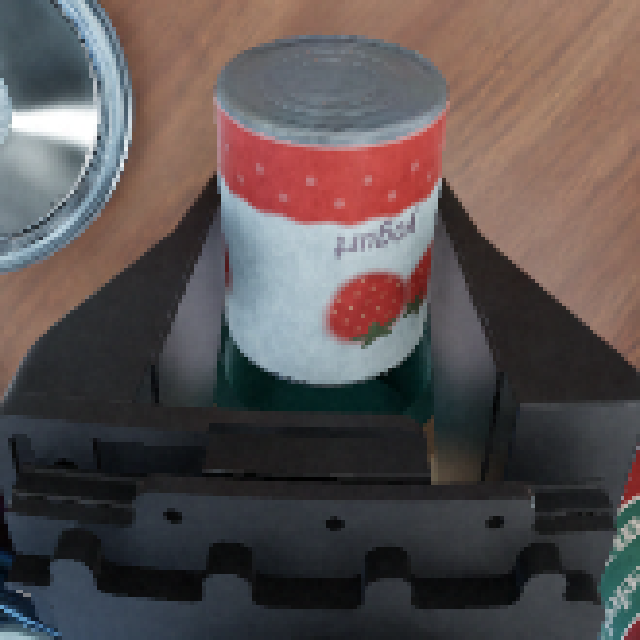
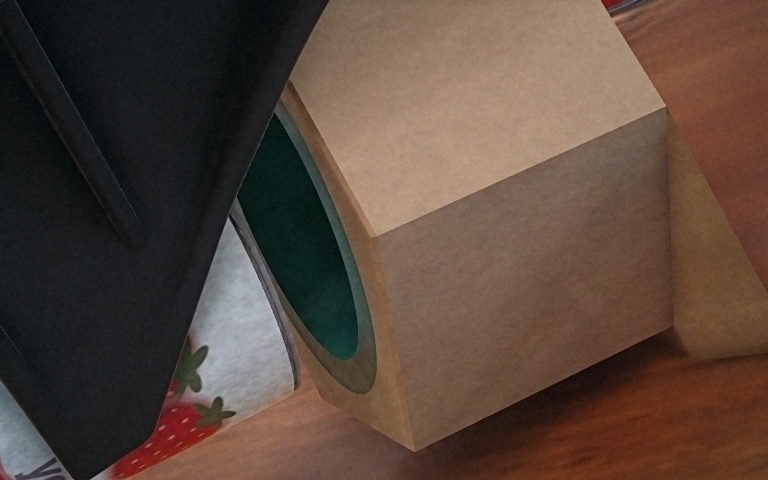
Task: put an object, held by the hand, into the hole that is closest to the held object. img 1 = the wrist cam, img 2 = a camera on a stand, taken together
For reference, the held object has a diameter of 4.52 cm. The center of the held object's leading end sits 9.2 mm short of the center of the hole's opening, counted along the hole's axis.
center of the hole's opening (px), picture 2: (280, 211)
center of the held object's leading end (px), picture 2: (231, 254)
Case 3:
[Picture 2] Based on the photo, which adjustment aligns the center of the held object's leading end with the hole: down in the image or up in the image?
up
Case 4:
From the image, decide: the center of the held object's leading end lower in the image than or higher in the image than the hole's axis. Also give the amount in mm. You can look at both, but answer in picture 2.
lower, 2.9 mm
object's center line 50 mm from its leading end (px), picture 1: (331, 129)
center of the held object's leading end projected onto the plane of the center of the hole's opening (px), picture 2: (287, 230)
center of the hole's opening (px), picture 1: (328, 354)
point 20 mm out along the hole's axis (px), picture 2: (158, 265)
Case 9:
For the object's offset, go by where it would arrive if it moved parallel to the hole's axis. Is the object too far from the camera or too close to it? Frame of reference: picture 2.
Too far from the camera, by 1.0 mm.
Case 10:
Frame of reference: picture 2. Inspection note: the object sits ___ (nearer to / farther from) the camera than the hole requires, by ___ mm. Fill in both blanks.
Farther from, 1.0 mm
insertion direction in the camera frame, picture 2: [0.88, -0.40, 0.28]
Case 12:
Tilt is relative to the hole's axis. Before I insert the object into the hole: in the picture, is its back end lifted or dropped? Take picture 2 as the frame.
Dropped
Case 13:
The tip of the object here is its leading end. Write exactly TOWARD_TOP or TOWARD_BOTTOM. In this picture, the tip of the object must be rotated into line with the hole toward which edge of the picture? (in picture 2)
TOWARD_BOTTOM
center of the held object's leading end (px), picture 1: (325, 317)
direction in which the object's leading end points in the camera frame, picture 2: [0.87, -0.43, 0.23]
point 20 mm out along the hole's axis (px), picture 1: (328, 293)
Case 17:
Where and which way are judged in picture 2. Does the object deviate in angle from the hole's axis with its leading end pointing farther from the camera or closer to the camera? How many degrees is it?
closer, 2 deg
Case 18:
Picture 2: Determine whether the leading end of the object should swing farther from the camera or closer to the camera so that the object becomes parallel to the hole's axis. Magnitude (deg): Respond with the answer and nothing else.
farther, 2 deg
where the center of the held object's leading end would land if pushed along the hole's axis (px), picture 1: (325, 345)
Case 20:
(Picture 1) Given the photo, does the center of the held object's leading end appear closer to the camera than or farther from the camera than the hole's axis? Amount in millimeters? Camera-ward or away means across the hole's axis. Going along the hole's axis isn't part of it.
farther, 3.0 mm
